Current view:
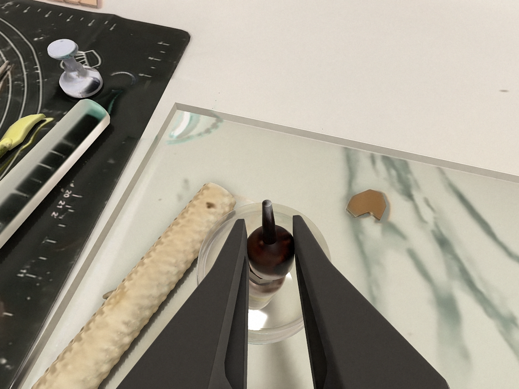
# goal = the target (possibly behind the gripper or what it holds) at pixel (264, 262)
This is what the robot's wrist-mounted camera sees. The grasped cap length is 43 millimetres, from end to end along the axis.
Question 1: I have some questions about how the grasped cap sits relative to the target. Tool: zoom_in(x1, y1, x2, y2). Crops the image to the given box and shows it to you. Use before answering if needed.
zoom_in(210, 190, 330, 310)
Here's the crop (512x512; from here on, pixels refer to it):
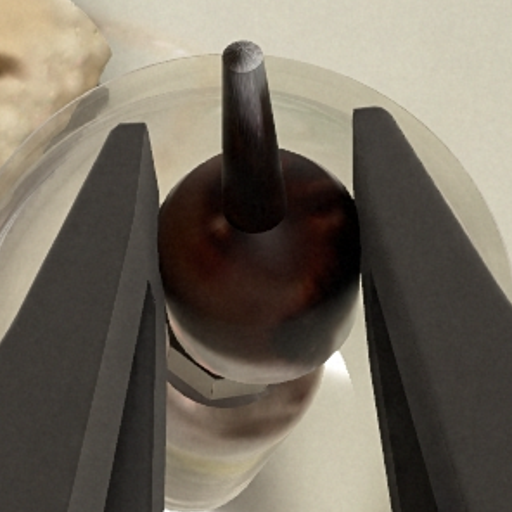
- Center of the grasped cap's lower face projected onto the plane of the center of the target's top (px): (258, 309)

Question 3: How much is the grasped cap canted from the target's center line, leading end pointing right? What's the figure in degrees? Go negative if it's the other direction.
11

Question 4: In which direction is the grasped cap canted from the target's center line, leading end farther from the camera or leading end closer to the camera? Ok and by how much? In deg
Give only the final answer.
Closer, 8°
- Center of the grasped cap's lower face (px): (262, 298)

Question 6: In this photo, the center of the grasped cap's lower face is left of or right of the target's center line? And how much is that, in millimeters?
Right, 2.7 mm

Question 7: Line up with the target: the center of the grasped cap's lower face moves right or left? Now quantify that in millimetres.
Left, 2.7 mm
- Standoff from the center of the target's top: 4.4 mm
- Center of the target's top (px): (232, 308)
